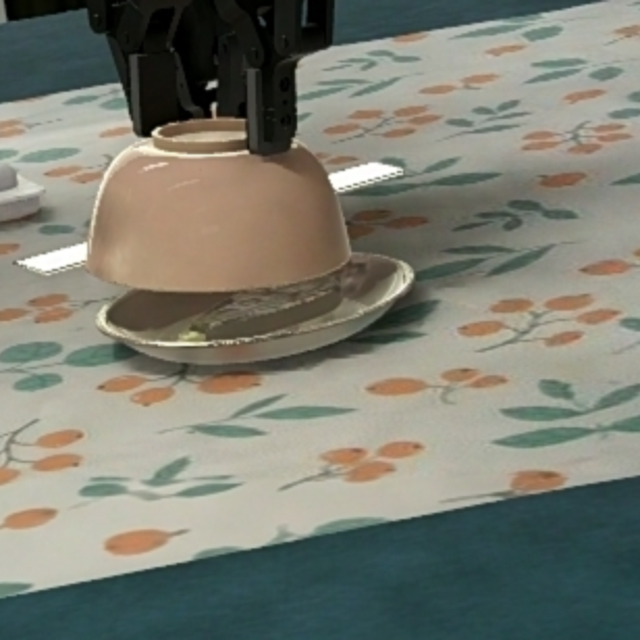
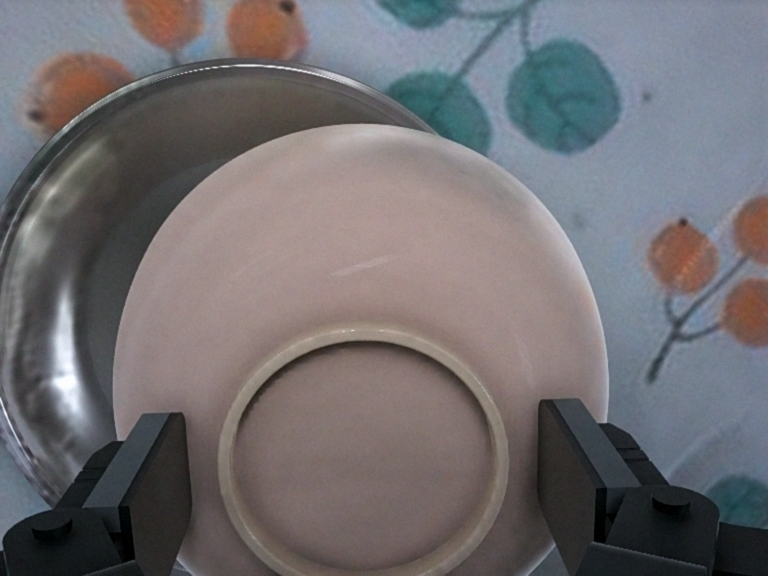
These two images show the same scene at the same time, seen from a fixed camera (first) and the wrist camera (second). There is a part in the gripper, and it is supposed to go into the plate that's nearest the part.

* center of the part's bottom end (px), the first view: (218, 260)
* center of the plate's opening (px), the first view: (255, 295)
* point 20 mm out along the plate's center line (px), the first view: (248, 251)
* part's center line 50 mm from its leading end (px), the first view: (213, 150)
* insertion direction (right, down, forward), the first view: [0.14, 0.94, 0.32]
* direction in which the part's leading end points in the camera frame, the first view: [0.04, 0.95, 0.31]
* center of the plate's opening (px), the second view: (255, 336)
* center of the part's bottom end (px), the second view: (362, 365)
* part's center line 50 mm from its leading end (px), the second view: (363, 448)
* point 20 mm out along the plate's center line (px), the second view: (249, 353)
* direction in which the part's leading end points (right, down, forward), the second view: [-0.03, -0.22, 0.97]
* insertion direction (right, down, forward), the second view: [-0.09, -0.14, 0.99]
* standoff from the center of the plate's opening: 12.0 mm
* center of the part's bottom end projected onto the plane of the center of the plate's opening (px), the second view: (359, 354)
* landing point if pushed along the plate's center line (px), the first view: (222, 286)
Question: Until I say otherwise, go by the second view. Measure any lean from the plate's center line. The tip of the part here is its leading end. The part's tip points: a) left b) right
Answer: b
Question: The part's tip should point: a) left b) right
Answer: a
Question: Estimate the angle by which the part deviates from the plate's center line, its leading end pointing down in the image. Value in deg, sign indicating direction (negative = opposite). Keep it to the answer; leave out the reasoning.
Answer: -5
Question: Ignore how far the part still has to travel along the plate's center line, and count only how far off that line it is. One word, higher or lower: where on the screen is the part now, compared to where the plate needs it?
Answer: lower
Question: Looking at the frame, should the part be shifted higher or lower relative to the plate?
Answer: Higher
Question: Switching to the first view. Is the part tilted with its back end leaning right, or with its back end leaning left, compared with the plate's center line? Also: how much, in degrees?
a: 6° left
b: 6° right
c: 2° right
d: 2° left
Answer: b
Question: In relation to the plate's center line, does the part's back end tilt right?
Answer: yes
